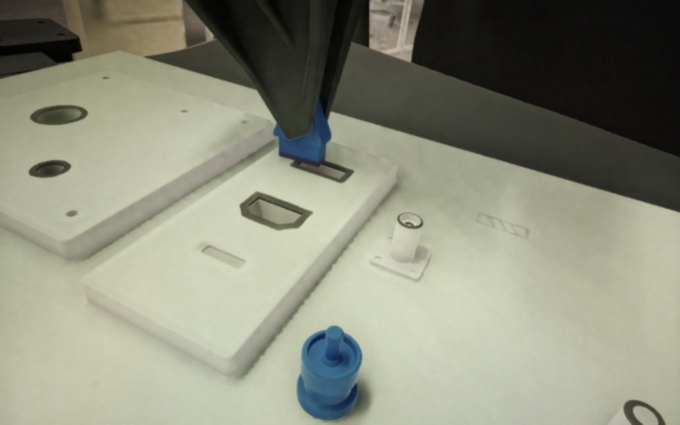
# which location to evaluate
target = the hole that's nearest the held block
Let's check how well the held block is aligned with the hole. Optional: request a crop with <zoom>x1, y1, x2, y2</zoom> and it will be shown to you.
<zoom>230, 80, 370, 220</zoom>
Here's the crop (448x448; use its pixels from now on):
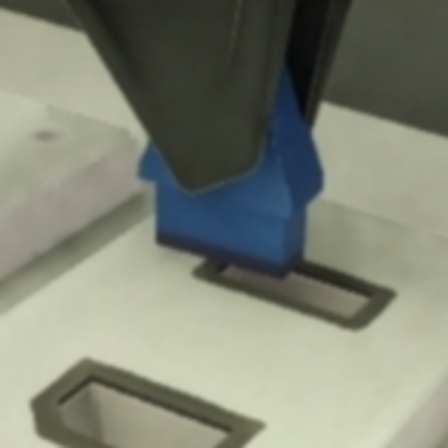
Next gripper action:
Turn the held block 3° clockwise, as seen from its back end. Shift the held block 8.7 mm right and 5.5 mm closer to the camera. Then guide it straight in.
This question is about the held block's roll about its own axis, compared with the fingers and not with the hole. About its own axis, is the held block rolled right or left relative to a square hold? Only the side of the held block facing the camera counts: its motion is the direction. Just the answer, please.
right
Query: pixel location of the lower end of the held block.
(229, 251)
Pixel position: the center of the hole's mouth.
(294, 283)
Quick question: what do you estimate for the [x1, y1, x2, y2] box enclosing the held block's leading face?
[154, 224, 304, 280]
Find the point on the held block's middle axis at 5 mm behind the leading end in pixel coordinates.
(230, 216)
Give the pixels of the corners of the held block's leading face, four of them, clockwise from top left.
(154, 244), (179, 224), (304, 259), (282, 280)
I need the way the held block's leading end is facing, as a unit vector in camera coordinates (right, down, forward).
[-0.08, 0.82, 0.57]
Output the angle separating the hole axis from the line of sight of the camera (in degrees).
61°
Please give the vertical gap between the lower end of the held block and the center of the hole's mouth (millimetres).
0.8 mm
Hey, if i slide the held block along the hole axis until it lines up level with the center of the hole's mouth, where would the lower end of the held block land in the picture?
(229, 257)
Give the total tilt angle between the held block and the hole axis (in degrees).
1°
